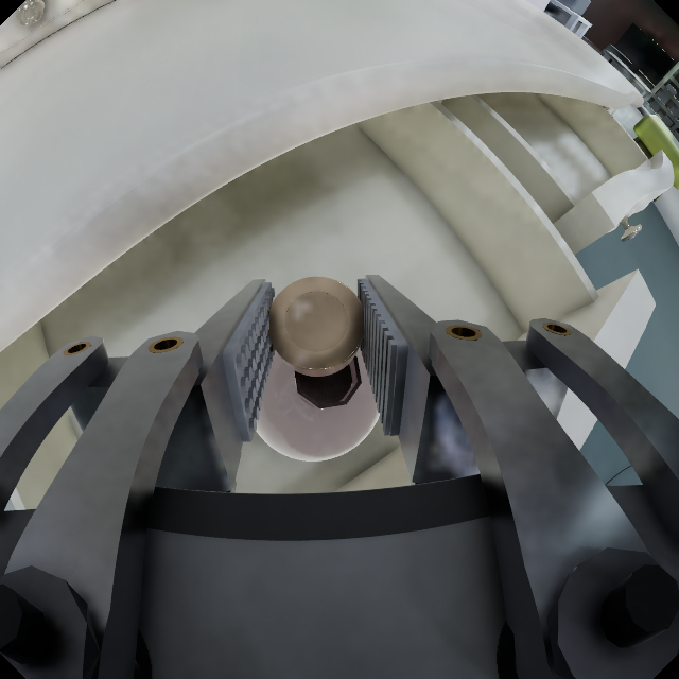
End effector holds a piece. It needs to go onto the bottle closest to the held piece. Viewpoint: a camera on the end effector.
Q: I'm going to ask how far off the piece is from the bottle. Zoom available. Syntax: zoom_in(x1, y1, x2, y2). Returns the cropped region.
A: zoom_in(190, 210, 450, 470)
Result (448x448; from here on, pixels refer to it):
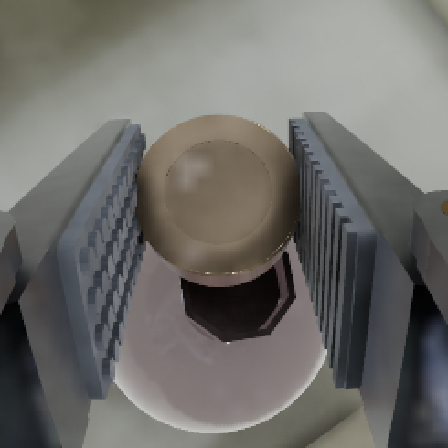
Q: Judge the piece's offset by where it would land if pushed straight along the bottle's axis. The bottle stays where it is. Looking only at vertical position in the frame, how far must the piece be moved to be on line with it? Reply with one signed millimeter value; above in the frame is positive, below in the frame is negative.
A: -13.2 mm
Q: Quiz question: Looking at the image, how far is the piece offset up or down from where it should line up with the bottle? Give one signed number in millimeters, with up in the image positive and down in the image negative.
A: +13.2 mm
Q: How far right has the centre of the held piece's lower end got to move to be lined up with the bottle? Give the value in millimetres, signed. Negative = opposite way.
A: 4.0
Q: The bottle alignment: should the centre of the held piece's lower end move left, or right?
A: Right
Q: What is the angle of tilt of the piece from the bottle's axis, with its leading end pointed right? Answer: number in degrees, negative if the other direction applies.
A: 5
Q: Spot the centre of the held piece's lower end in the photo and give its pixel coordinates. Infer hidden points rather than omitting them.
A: (219, 212)
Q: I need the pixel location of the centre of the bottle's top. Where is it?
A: (237, 283)
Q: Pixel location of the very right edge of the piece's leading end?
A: (294, 213)
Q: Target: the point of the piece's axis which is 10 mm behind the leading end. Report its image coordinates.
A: (218, 198)
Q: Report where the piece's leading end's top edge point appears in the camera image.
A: (221, 142)
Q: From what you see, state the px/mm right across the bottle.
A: 5.0
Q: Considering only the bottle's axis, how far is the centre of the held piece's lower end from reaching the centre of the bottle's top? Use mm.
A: Can't tell exactly when looking along the axis: about 0 to 10 mm. A look from the side would help.
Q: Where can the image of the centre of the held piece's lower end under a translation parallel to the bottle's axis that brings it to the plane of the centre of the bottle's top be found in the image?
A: (218, 218)
